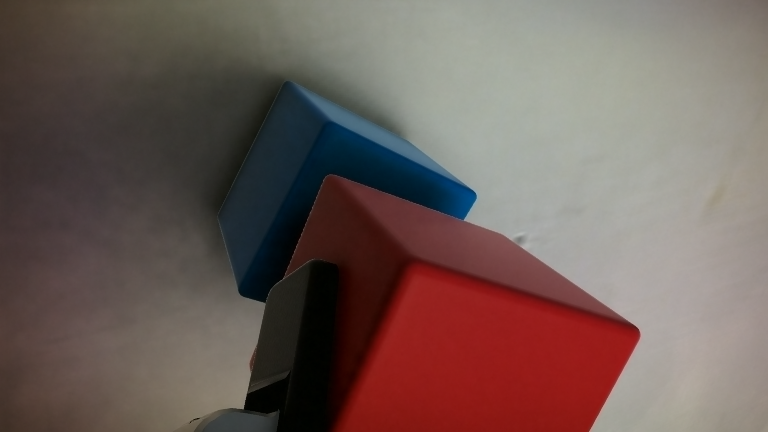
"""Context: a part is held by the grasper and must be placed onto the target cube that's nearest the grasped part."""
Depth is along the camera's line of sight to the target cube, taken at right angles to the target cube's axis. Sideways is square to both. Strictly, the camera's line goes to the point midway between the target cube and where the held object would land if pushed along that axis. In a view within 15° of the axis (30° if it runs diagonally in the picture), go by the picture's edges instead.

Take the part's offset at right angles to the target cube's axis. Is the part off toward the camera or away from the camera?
away from the camera

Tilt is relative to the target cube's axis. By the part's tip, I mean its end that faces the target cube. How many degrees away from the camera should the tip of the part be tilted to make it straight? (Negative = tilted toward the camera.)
-6°

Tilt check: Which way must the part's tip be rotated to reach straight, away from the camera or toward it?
The tip must be rotated 6° toward the camera.

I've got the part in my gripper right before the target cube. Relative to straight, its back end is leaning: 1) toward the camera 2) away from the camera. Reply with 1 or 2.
1

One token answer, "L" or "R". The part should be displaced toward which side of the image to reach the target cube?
R

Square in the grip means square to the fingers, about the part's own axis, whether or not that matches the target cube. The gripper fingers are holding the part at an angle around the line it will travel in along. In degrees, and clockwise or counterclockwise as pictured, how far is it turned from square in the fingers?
5 degrees, counterclockwise

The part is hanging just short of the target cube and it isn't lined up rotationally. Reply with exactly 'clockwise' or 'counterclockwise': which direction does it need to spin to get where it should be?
clockwise

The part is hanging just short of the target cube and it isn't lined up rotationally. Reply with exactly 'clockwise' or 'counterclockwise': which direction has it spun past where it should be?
counterclockwise
